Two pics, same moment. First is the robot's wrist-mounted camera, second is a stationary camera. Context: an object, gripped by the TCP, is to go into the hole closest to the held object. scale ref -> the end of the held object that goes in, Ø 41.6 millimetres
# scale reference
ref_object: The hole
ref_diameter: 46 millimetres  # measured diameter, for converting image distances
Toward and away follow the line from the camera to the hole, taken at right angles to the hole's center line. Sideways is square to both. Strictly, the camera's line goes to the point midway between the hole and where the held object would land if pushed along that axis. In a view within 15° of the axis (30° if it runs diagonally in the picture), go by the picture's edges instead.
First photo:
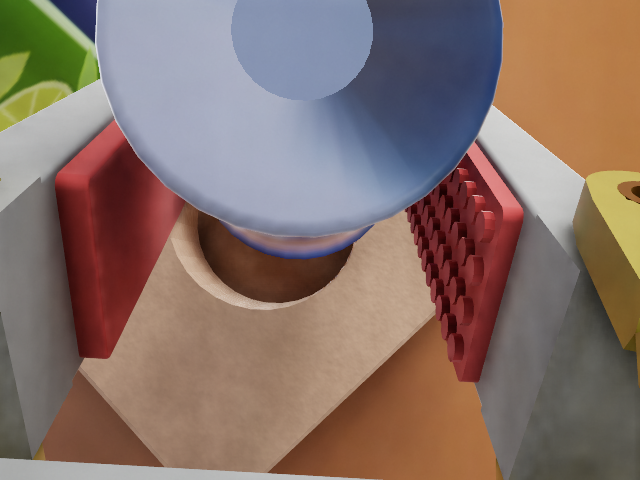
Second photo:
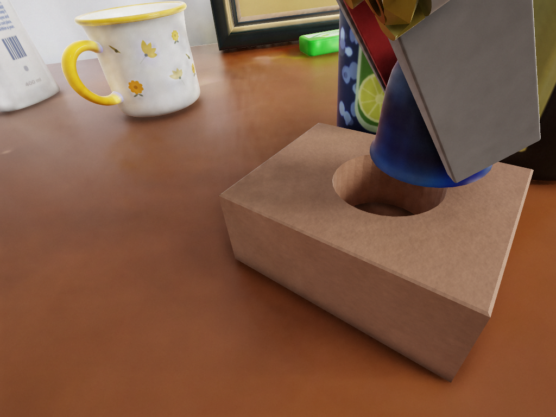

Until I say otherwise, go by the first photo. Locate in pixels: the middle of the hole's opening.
(263, 212)
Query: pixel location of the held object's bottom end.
(298, 159)
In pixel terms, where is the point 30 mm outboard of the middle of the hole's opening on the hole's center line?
(244, 195)
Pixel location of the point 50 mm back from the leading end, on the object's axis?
(300, 97)
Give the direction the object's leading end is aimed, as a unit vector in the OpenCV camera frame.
[-0.04, 0.01, 1.00]
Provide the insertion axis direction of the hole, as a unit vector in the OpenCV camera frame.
[0.03, 0.06, 1.00]
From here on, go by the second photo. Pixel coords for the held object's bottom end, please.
(428, 151)
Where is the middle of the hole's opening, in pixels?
(387, 181)
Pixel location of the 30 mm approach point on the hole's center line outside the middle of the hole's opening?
(397, 113)
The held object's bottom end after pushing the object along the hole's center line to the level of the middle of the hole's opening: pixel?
(419, 189)
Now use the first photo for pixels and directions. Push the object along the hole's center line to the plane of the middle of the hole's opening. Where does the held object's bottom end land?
(303, 173)
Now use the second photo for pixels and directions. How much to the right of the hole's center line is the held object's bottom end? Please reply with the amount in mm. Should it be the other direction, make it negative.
13
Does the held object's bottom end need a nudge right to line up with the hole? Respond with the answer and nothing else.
No
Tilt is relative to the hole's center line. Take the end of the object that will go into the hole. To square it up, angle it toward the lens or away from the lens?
Toward the lens
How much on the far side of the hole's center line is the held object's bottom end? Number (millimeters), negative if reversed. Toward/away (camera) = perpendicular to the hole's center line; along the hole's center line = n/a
-3
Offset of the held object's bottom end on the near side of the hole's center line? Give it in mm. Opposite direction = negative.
3
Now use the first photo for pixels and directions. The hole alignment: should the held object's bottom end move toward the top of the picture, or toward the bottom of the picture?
Down
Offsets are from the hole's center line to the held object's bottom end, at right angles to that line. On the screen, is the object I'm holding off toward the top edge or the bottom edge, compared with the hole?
top
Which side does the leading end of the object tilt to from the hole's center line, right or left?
Left
